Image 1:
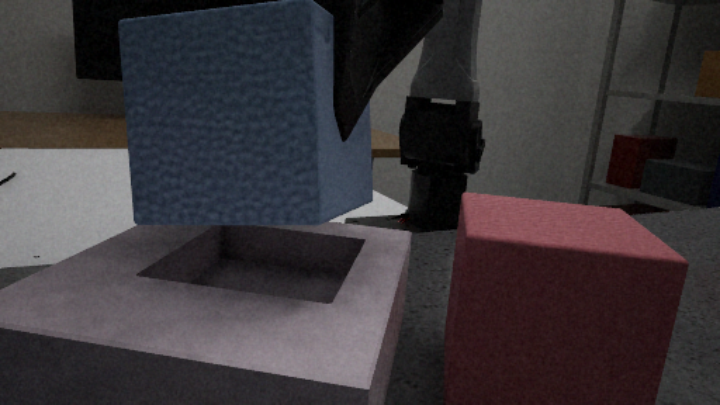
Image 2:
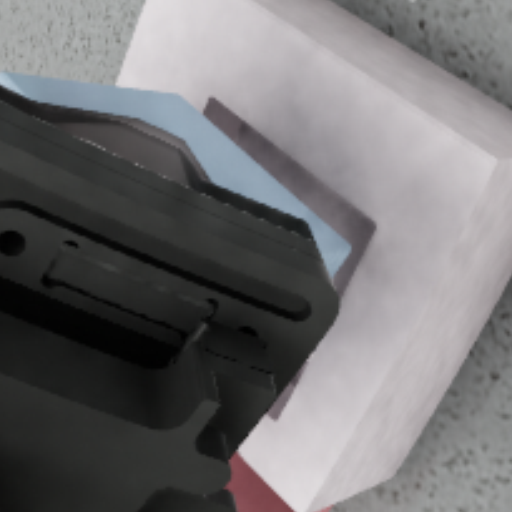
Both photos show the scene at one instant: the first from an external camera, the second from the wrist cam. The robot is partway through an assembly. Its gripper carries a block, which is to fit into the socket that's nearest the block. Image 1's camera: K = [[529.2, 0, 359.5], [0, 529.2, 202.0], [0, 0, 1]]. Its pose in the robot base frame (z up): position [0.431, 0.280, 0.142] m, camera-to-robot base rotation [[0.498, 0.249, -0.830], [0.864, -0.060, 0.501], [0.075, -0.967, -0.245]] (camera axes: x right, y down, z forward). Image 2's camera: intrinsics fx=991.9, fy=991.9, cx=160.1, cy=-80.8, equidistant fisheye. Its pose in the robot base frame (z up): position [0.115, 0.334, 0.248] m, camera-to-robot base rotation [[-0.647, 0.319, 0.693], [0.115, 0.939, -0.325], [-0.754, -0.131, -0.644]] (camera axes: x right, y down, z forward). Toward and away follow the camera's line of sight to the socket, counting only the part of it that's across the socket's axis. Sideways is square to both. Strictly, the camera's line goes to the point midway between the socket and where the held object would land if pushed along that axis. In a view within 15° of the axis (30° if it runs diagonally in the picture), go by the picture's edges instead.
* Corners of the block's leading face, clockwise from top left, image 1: (131,225), (232,203), (374,202), (321,226)

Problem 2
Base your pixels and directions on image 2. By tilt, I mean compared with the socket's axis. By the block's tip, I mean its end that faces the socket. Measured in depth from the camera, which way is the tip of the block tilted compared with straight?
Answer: Away from the camera

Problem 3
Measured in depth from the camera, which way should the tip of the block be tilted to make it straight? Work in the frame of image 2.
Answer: Toward the camera
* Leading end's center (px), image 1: (267,212)
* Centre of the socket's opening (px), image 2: (242,257)
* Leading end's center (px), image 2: (198,263)
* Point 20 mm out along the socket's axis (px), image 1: (268,194)
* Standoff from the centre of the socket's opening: 14.1 mm
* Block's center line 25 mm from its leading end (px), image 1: (263,132)

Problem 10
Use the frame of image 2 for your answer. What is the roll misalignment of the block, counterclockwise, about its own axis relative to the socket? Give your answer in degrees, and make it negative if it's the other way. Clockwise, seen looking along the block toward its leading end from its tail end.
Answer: -5

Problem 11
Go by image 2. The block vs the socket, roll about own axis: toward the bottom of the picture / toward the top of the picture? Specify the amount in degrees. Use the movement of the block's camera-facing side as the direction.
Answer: Down, 5°

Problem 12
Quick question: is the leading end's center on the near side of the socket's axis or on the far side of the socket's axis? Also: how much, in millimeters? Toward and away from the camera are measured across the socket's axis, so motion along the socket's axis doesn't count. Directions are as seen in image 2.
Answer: 0.0 mm
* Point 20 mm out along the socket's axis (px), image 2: (178,266)
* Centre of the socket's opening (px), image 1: (266,255)
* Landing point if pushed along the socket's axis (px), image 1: (266,255)
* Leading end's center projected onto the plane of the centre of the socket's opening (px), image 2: (242,257)
